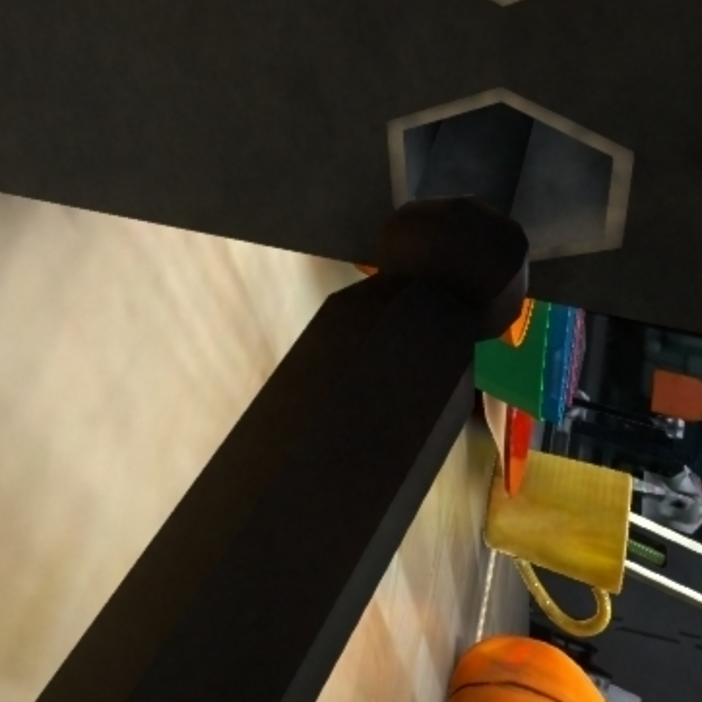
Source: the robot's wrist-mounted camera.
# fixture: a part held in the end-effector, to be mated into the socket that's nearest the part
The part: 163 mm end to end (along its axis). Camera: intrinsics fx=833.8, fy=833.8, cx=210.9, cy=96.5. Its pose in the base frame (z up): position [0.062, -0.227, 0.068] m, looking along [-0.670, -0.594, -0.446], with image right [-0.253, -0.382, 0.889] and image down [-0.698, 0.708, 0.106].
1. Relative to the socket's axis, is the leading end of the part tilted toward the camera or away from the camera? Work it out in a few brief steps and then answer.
If it were straight, the part would be seen about 45° from end-on
It's seen about 51° from end-on
Its tail end leans 51 - 45 = 6° away from the camera, so its leading end points toward the camera
Answer: toward
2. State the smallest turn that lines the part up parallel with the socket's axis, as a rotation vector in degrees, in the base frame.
[13, -2, -3]
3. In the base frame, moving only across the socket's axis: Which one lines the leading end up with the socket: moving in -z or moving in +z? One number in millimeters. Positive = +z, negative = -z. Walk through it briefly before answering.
Move right ≈ 0.8 mm, along [-0.18, 0.03, 0.98]
Move away from the camera ≈ 2.1 mm, along [-0.97, 0.18, -0.19]
z: 0.8 × 0.98 + 2.1 × -0.19 = 0.4 mm
Answer: 0.4
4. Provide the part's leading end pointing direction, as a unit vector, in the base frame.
[-0.12, -0.97, 0.22]
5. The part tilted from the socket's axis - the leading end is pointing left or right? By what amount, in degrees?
12° right
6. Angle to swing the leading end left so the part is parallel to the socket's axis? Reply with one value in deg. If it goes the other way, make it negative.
12
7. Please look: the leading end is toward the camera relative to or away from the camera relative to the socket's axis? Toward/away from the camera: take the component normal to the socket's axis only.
toward
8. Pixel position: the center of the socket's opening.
[501, 183]
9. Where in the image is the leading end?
[477, 224]
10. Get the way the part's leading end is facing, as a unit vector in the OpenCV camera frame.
[0.60, -0.57, 0.56]
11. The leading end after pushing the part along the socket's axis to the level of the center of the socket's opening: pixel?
[496, 159]
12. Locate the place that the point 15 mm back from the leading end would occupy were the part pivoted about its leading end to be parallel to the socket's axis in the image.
[422, 415]
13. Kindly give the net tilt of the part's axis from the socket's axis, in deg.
13
